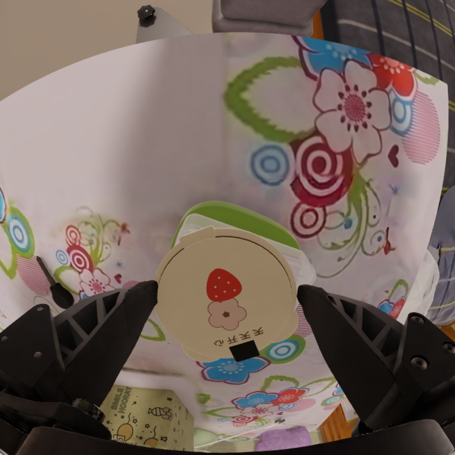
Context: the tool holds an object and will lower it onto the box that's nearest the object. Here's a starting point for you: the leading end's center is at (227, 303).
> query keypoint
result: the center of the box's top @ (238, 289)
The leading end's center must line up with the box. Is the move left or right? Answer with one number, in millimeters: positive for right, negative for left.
7
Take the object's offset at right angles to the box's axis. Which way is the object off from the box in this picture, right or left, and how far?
Left, 7 mm
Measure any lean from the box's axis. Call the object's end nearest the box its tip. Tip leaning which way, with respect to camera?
Away from the camera.
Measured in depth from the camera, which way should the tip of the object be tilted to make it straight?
Toward the camera
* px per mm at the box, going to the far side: 1.3
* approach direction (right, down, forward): [-0.02, -0.40, 0.92]
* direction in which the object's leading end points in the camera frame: [-0.01, -0.15, 0.99]
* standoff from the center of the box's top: 12 mm
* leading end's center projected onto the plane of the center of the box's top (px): (226, 289)
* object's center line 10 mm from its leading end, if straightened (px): (227, 315)
